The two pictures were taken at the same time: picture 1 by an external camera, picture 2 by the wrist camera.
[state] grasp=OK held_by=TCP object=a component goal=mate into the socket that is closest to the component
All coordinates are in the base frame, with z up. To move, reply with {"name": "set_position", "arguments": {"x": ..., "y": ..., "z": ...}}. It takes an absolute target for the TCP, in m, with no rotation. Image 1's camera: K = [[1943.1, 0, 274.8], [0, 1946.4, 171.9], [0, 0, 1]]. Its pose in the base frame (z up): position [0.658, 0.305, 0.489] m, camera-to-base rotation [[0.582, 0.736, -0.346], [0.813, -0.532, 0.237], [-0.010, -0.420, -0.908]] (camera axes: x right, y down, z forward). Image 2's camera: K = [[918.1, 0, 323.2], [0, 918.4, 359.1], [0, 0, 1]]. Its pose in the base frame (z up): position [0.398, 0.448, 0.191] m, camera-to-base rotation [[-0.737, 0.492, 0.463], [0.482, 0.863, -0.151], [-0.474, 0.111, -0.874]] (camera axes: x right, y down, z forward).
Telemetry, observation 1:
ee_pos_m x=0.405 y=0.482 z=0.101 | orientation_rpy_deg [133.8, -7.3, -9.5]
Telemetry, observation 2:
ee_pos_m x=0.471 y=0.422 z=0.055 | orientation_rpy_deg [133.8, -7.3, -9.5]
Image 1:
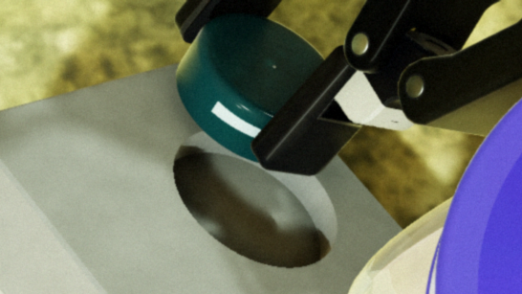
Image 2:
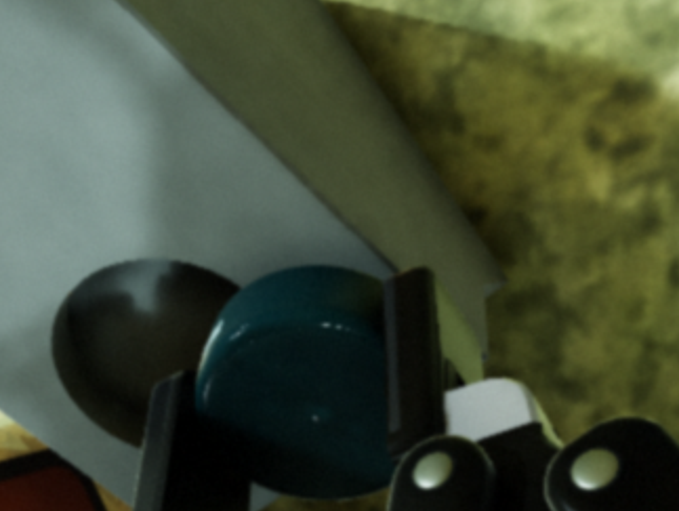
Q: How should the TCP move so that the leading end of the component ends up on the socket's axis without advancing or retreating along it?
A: {"name": "set_position", "arguments": {"x": 0.495, "y": 0.410, "z": 0.064}}
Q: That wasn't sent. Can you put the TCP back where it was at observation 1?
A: {"name": "set_position", "arguments": {"x": 0.405, "y": 0.482, "z": 0.101}}
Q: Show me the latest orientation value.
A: [133.8, -7.3, -9.5]
